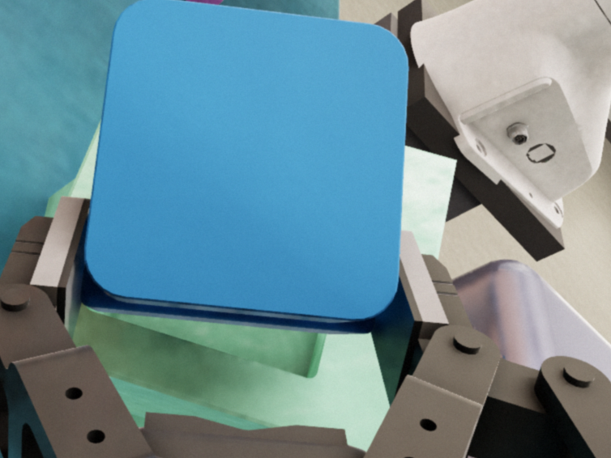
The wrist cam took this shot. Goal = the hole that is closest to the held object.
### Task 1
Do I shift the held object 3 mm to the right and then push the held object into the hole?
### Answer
No. Swing the held object's rear end 4° to the left and 15° further from the camera, pivoting on its leading end. Turn it 12° clockwise, as seen from its rear end. Then make that move, and push it straight in.
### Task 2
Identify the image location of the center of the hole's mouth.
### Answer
(232, 236)
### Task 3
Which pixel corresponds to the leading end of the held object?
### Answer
(227, 200)
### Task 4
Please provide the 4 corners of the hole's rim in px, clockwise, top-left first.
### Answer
(160, 111), (367, 170), (315, 380), (83, 308)
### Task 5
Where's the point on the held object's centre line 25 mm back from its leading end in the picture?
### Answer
(236, 184)
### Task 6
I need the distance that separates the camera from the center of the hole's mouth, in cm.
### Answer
24.9 cm
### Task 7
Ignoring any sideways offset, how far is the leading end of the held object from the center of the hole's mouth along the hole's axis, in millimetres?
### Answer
23 mm
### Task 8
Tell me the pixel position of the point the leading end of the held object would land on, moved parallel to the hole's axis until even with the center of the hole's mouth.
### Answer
(223, 232)
